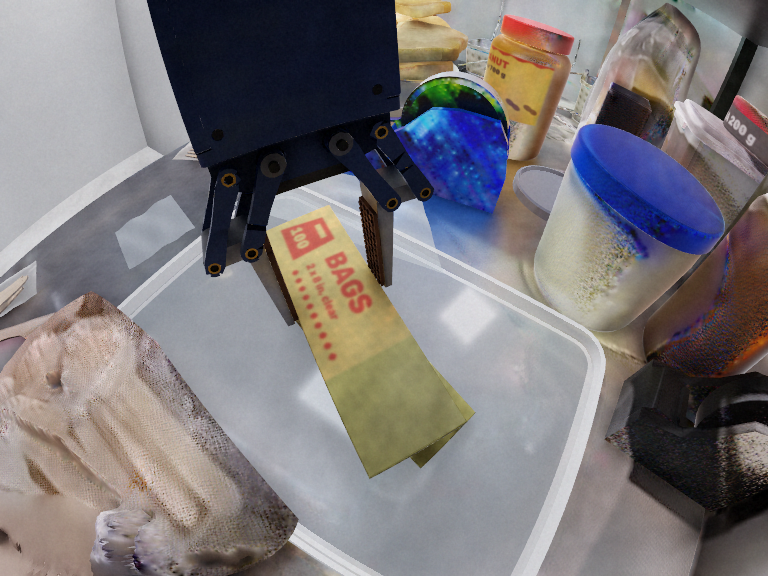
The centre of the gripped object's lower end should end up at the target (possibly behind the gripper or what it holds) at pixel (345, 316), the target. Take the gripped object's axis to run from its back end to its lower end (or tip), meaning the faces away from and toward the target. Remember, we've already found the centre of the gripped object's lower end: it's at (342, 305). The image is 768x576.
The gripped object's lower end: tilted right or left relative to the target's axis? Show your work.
Lower end at (342, 305)
10 mm back along its center line: (339, 294)
If it were straight, that would be at (342, 295)
The difference has a component of 2.8 px left
At about 1.78 px/mm, that's 2.8 / 1.78 = 1.6 mm
Its back end leans asin(1.6 / 10) = 9° that way, so its lower end points right
Answer: right
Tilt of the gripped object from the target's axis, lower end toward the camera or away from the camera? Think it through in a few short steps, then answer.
Lower end at (342, 305)
10 mm back along its center line: (339, 294)
If it were straight, that would be at (342, 295)
The difference has a component of 0.7 px away from the camera
At about 1.41 px/mm, that's 0.7 / 1.41 = 0.5 mm
Its back end leans asin(0.5 / 10) = 3° that way, so its lower end points toward the camera
Answer: toward
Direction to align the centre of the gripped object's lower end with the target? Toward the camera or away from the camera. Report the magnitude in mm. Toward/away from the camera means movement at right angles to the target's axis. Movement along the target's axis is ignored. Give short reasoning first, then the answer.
Lower end at (342, 305), target at (345, 316)
Gap along the axis ≈ 14.1 mm
Pushed straight on, it lands at (342, 319)
Its miss has a component of 2.3 px toward the camera
Scale that way ≈ 1.35 px/mm
Offset = 2.3 / 1.35 = 1.7 mm
Answer: away, 1.7 mm
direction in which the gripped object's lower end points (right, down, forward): [0.07, 0.66, 0.75]
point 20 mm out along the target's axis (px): (345, 297)
